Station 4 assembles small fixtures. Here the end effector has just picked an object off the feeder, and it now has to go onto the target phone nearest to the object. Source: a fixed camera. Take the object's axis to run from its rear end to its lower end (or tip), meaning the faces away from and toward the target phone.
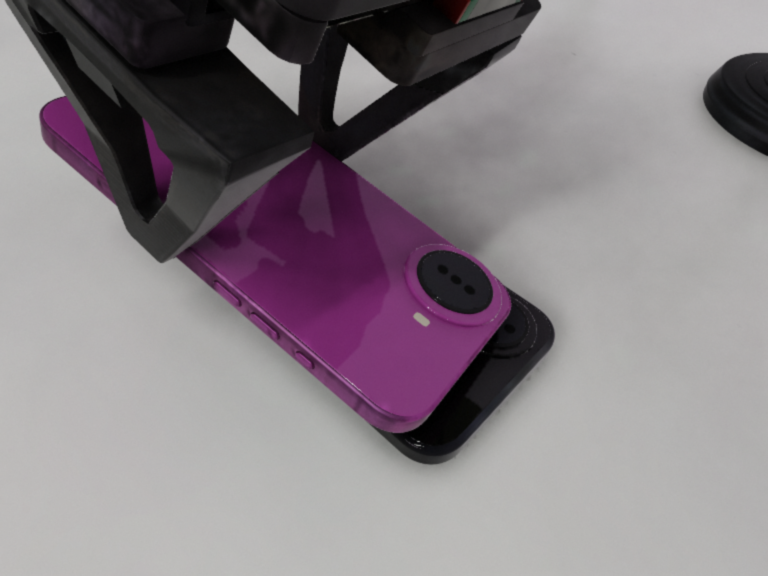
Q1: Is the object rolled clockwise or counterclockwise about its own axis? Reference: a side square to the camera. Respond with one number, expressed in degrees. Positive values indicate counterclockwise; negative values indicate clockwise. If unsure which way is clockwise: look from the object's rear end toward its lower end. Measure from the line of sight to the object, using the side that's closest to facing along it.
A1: -33
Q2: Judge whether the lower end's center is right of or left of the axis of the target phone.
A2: left
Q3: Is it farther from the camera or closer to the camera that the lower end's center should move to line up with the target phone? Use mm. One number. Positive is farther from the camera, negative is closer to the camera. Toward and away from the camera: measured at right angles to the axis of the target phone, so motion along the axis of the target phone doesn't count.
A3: 4.9
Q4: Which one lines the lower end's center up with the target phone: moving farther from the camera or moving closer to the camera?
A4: farther
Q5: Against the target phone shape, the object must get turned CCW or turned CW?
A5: CW
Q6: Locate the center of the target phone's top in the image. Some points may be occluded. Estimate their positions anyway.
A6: (342, 261)
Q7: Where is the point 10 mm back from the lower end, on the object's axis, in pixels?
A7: (287, 200)
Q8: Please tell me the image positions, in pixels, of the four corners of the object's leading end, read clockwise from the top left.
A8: (23, 127), (205, 78), (512, 310), (399, 453)
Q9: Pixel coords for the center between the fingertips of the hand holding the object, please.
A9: (244, 192)
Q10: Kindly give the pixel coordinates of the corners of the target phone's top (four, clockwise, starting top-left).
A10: (138, 203), (285, 135), (570, 325), (437, 470)
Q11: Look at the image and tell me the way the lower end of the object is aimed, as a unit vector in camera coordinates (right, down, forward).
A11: [-0.33, 0.64, 0.70]
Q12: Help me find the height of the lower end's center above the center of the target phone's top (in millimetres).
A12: 22.1 mm
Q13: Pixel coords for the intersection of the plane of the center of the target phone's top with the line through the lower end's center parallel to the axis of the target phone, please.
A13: (284, 271)
